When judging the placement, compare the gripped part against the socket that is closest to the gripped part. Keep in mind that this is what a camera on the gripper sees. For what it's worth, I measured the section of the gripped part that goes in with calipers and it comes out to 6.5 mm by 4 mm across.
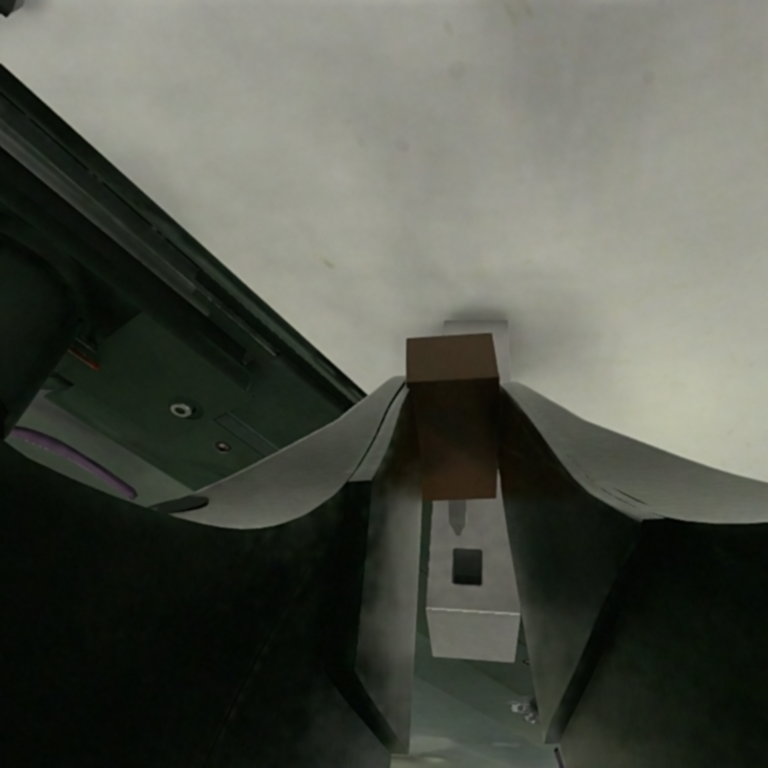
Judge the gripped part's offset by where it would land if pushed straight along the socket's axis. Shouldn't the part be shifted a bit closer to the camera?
No
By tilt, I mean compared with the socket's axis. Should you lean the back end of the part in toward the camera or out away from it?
toward
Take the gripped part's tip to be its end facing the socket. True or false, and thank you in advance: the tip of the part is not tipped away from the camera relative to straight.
True
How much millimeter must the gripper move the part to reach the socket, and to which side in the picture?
2.0 mm to the right
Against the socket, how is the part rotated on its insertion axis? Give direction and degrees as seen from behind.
Anticlockwise 5°
